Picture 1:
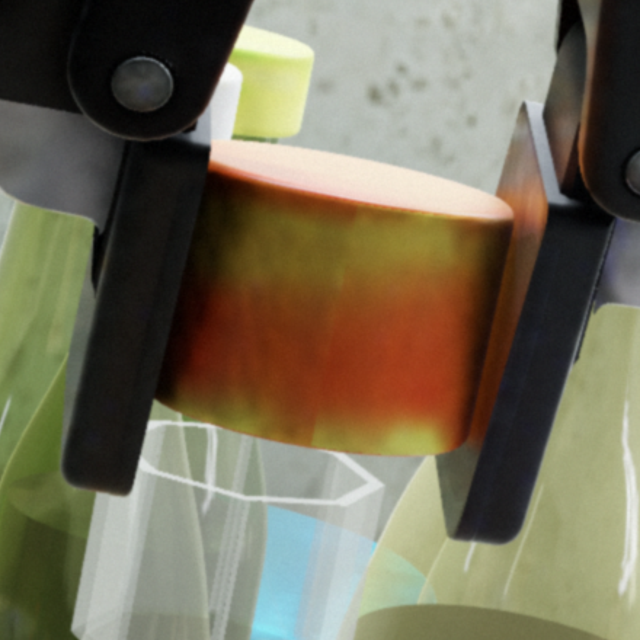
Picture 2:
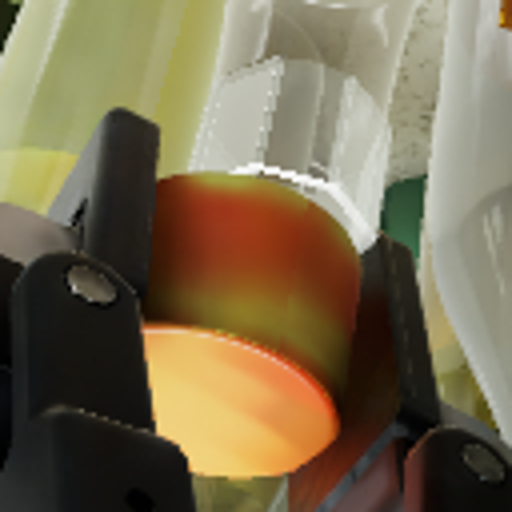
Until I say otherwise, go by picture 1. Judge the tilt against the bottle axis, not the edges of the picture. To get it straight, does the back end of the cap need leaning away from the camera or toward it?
Toward the camera
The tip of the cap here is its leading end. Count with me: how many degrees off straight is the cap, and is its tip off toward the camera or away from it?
2 degrees, toward the camera.
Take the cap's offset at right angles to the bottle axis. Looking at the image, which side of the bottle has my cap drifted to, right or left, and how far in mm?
Right, 4.2 mm
